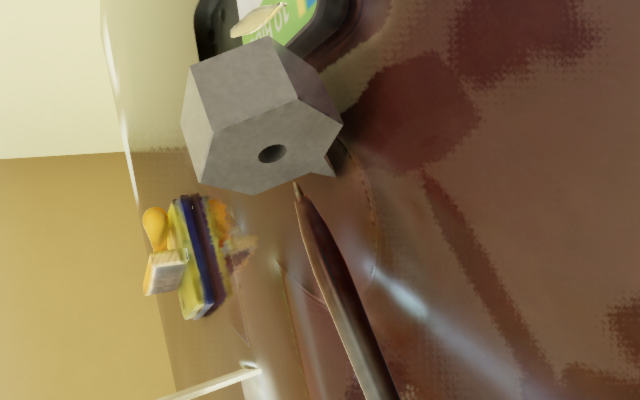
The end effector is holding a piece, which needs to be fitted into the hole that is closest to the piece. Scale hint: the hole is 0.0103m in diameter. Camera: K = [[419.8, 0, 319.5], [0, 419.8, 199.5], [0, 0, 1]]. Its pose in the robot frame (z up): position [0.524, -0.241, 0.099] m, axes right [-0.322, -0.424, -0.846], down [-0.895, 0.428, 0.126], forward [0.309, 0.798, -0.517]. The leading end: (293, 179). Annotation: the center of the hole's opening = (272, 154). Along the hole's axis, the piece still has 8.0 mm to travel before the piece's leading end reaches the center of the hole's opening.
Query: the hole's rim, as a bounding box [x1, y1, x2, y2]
[257, 144, 286, 163]
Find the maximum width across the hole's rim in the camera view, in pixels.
30 px
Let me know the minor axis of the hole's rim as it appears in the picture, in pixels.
16 px
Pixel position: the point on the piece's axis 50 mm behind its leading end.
(349, 316)
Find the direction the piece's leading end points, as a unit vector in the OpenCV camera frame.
[-0.36, -0.84, 0.40]
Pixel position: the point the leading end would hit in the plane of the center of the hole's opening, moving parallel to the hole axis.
(285, 161)
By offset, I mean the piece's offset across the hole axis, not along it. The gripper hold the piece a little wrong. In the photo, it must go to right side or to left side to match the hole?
Left side
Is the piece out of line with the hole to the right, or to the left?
right
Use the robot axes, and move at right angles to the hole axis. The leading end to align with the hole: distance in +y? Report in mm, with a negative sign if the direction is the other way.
-5
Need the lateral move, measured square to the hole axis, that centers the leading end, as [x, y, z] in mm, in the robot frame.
[0.6, -4.9, 6.9]
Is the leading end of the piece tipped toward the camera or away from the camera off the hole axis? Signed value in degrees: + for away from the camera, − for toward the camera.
-0.2
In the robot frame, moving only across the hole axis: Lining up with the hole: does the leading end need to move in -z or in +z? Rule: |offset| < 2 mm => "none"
+z
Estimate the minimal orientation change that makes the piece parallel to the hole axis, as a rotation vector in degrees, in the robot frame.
[0, 0, 1]
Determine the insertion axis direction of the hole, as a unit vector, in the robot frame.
[0.99, 0.12, 0.00]
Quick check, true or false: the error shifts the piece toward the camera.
False
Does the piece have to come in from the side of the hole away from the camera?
Yes
